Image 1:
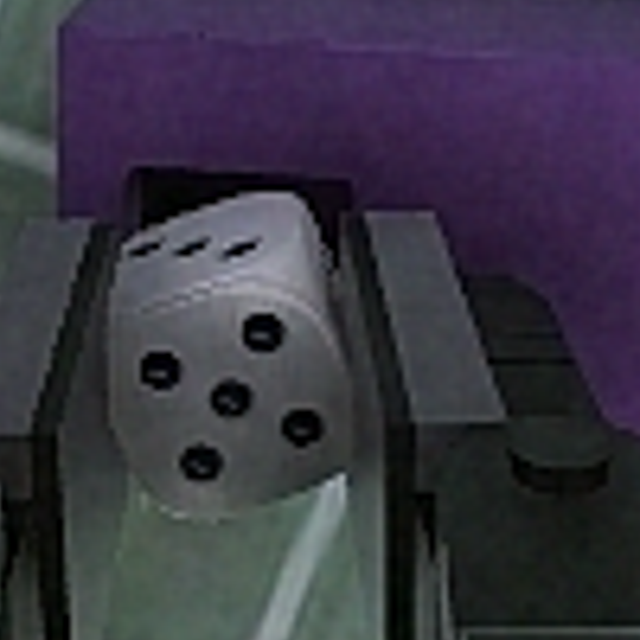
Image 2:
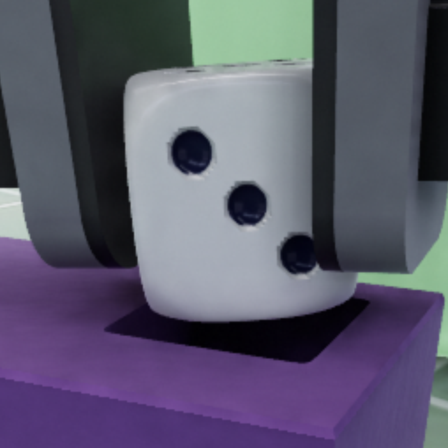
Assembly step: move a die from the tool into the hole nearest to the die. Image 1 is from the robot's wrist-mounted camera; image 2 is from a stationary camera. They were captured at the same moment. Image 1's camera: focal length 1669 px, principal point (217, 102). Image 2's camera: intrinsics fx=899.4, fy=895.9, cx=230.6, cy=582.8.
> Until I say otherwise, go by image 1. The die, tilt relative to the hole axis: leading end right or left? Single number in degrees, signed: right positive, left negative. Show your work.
Leading end at (233, 305)
10 mm back along its center line: (232, 357)
If it were straight, that would be at (220, 356)
The difference has a component of 11.5 px right
At about 13.63 px/mm, that's 11.5 / 13.63 = 0.8 mm
Its back end leans asin(0.8 / 10) = 5° that way, so its leading end points left
=> -5

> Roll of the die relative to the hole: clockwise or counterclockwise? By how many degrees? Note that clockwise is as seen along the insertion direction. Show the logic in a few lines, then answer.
Across its leading end, its midline runs from (131, 342) to (336, 267)
Matched to the hole, that would run from (122, 301) to (343, 309)
So it's rolled about 24° counterclockwise
=> counterclockwise, 24 degrees

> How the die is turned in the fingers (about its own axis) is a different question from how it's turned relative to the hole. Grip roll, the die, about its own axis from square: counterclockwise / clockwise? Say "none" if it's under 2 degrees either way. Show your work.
Across its leading end, its midline runs from (131, 342) to (336, 267)
Square in the fingers, that would run from (123, 307) to (343, 302)
So it's rolled about 20° counterclockwise
=> counterclockwise

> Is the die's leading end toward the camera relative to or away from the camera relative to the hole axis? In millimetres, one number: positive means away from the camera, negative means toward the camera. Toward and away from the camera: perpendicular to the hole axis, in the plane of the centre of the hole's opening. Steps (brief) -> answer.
Image 1: leading end at (233, 305), hole at (235, 281)
Image 2: leading end at (250, 295), hole at (243, 314)
Let g be the gap along the axis, d the offset away from image 1's camera, and s the offset to the right in image 1
s ≈ 0.3 mm
In image 1 it looks 1.9 mm out along the axis: 0.37 g + 0.93 d = 1.9
In image 2 it looks 1.6 mm out along the axis: 0.95 g + 0.25 d + 0.16 s = 1.6
Solving: g = 1.2 mm, d = 1.6 mm
=> 1.6
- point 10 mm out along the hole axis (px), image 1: (223, 330)
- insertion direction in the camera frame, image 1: [0.10, -0.26, 0.96]
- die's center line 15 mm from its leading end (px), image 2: (240, 102)
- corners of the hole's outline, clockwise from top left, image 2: (98, 331), (192, 276), (373, 300), (308, 365)
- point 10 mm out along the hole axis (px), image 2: (245, 191)
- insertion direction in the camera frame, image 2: [-0.01, 0.83, 0.56]
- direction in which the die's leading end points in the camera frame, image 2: [0.06, 0.85, 0.53]
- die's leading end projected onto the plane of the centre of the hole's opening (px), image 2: (250, 310)
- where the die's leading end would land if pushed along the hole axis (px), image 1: (234, 299)
